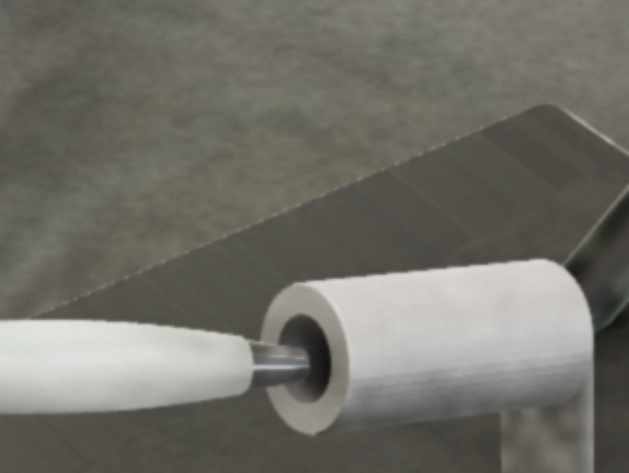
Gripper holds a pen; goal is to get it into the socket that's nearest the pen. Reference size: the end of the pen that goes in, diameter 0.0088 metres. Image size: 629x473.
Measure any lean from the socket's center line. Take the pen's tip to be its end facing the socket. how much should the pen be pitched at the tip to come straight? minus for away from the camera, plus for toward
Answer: -9°

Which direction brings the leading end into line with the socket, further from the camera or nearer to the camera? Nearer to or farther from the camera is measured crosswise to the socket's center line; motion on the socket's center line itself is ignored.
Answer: further

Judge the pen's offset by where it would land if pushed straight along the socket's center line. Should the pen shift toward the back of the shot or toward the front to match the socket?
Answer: Toward the back

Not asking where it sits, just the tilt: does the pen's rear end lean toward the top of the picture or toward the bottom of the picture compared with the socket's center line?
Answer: up
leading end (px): (303, 365)
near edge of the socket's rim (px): (330, 356)
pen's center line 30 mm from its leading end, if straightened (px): (94, 388)
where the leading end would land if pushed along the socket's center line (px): (311, 364)
